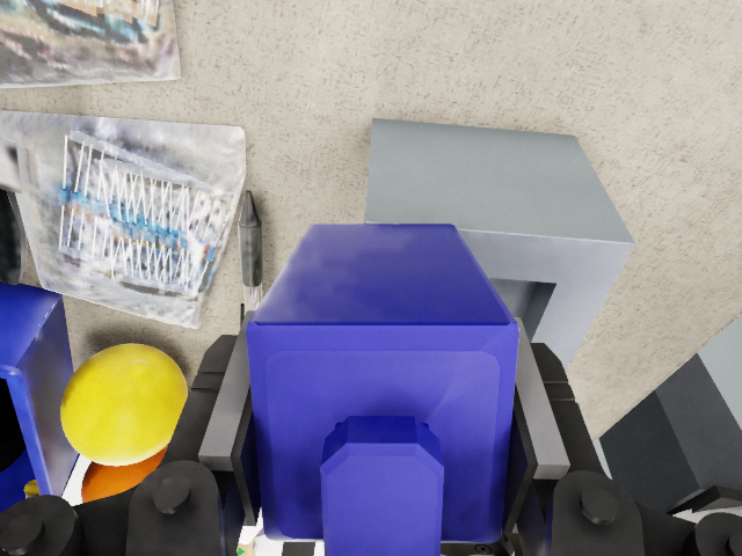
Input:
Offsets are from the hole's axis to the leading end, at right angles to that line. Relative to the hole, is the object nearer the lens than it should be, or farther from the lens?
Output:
Nearer
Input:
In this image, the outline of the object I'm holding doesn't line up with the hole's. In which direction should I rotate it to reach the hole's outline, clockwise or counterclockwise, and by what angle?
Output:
Clockwise, 5.4°.
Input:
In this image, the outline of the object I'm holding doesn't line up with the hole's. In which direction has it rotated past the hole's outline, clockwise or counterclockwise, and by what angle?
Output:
Counterclockwise, 5.4°.
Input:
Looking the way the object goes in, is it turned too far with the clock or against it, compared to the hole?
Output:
Against it
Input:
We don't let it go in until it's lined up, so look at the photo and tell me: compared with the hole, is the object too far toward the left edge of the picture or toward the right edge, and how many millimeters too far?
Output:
Toward the left edge, 30.2 mm
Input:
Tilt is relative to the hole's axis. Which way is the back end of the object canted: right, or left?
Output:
It's canted right.
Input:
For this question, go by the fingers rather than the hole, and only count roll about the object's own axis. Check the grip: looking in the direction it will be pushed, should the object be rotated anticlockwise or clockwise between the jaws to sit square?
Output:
It should be rotated clockwise between the jaws.
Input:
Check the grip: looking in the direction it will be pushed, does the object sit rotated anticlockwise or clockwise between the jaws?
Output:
It sits rotated anticlockwise between the jaws.
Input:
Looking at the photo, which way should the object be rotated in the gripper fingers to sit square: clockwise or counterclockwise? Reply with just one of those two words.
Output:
clockwise
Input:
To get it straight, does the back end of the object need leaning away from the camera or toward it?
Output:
Away from the camera
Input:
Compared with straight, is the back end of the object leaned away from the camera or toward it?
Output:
Toward the camera
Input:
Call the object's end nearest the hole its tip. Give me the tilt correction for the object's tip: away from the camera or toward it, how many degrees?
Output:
Toward the camera, 23.9°
